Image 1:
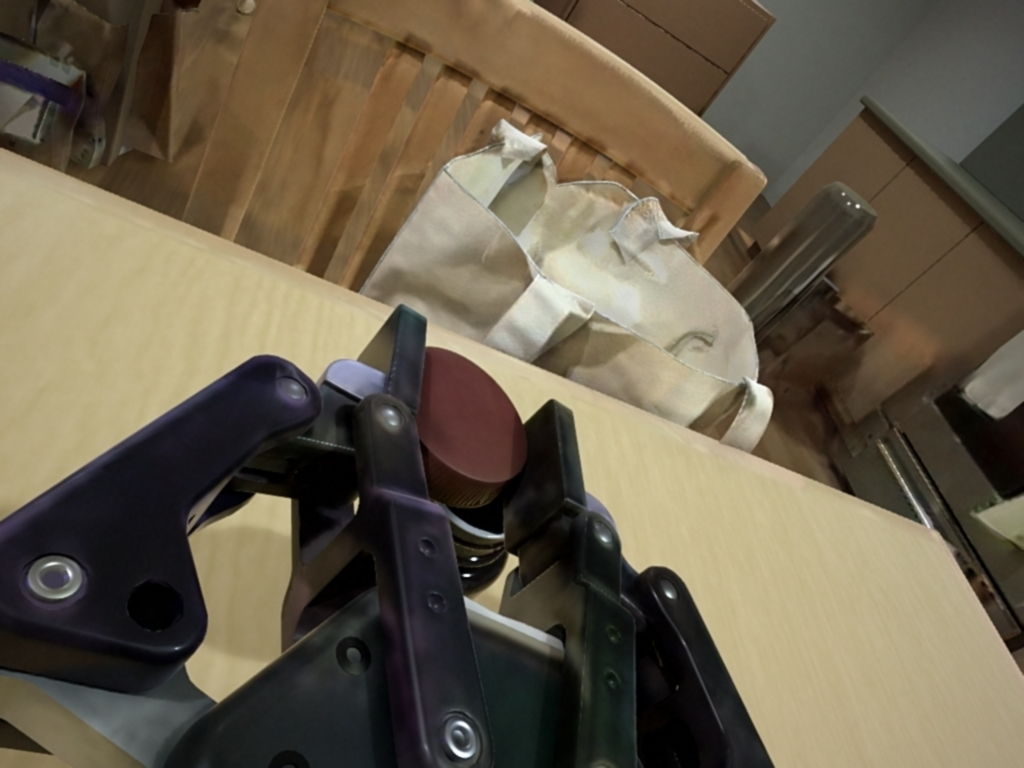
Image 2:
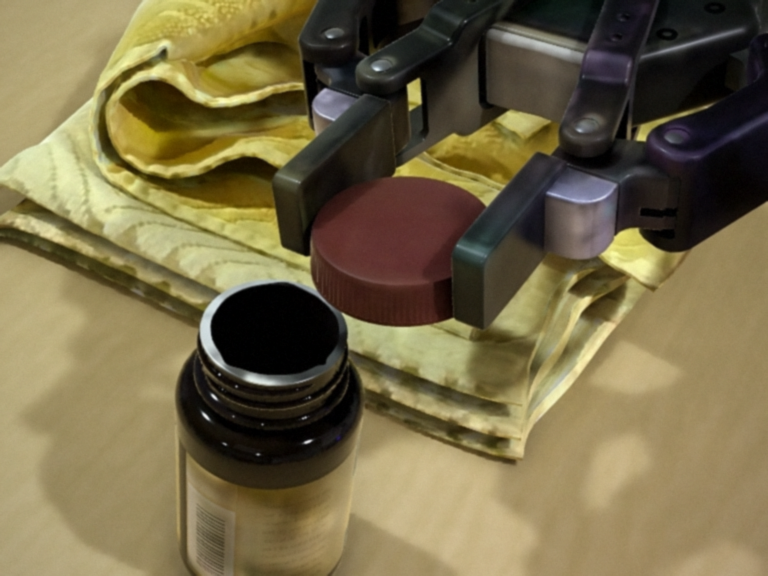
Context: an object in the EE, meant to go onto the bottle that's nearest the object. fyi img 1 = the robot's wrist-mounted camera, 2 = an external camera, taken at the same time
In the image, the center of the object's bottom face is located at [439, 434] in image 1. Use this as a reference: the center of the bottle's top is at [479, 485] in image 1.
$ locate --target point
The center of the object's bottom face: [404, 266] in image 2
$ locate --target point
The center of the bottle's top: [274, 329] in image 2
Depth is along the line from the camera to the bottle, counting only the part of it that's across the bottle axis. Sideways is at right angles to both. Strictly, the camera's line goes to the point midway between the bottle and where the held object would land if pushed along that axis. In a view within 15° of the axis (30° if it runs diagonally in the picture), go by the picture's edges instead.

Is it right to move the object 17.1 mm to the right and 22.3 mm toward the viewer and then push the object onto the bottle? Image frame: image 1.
No. That move goes the wrong way. Swing the object's upper end 7.2 degrees to the left and 3.9 degrees toward the viewer, pivoting on its lower end. Shift the object 17.1 mm to the right and 22.3 mm away from the viewer. Then push it straight on.
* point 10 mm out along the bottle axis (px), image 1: [496, 466]
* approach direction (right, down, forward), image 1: [-0.51, 0.64, 0.57]
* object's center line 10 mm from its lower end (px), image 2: [403, 229]
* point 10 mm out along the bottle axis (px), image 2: [276, 298]
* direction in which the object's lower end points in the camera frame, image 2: [0.02, 0.77, 0.63]
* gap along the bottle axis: 25.6 mm
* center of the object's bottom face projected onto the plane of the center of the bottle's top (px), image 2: [392, 345]
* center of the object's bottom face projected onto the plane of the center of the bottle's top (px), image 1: [397, 491]
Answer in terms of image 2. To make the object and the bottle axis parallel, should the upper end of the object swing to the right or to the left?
right
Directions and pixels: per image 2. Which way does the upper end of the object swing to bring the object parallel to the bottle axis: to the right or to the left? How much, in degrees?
right, 7.3 degrees
